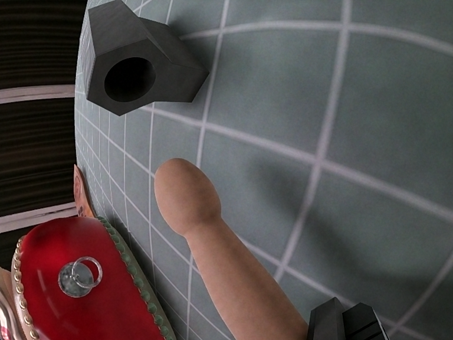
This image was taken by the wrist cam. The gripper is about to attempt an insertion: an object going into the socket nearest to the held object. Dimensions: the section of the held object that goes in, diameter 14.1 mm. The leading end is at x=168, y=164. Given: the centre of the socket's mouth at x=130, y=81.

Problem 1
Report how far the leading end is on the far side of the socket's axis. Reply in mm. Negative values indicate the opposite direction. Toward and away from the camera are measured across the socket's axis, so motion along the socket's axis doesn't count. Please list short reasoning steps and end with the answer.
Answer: Leading end at x=168, y=164, socket at x=130, y=81
Gap along the axis ≈ 33.8 mm
Pushed straight in, it lands at x=132, y=86
Its miss has a component of 5.6 px away from the camera
Scale that way ≈ 2.24 px/mm
Offset = 5.6 / 2.24 = 2.5 mm
Final answer: 2.5

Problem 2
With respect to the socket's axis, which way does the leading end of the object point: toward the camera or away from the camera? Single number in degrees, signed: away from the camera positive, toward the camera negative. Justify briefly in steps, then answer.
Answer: If it were straight, the object would be seen about 62° from end-on
It's seen about 61° from end-on
Its rear end leans 62 - 61 = 1° toward the camera, so its leading end points away from the camera
Final answer: 1
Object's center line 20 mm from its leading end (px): x=207, y=234
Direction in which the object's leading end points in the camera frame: [-0.52, -0.78, 0.33]
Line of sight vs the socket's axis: 37 degrees
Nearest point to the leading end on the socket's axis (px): x=167, y=159
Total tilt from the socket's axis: 1 degree
